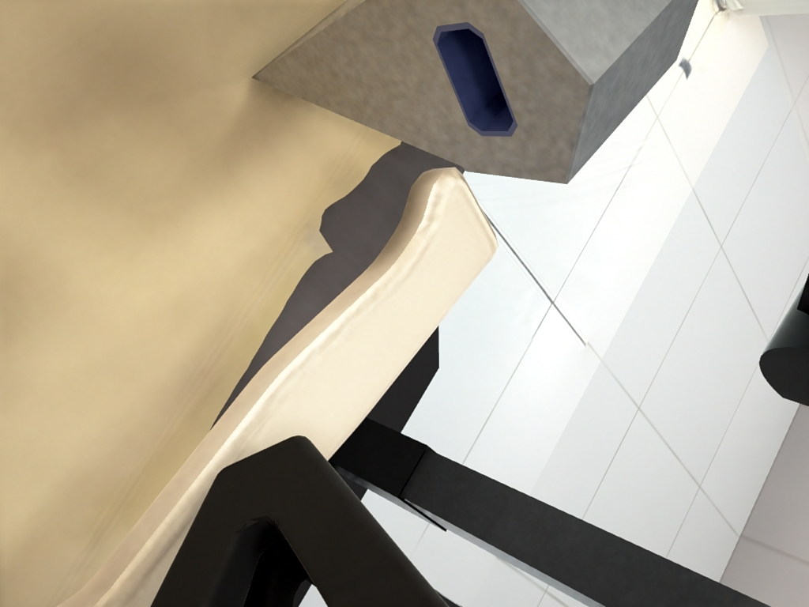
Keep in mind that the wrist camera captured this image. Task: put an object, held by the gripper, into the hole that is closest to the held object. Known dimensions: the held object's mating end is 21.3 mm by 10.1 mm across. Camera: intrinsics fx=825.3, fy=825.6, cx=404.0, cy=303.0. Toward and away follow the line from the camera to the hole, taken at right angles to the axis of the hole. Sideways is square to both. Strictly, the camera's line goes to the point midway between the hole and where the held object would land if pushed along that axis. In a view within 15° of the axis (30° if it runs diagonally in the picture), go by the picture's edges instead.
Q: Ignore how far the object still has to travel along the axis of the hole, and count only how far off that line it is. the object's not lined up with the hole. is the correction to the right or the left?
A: to the left
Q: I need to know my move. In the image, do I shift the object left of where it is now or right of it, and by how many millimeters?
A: Left of it, 16 mm
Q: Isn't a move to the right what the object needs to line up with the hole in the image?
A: No
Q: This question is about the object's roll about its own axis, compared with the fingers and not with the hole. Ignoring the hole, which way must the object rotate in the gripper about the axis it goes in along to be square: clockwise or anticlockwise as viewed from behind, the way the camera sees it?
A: clockwise
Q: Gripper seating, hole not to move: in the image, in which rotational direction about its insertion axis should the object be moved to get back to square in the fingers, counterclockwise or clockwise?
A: Clockwise
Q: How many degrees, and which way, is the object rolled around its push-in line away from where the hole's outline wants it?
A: 5° counterclockwise.
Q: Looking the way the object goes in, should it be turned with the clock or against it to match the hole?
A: With it
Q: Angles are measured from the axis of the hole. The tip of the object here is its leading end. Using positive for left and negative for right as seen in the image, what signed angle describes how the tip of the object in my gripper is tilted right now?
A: 2°
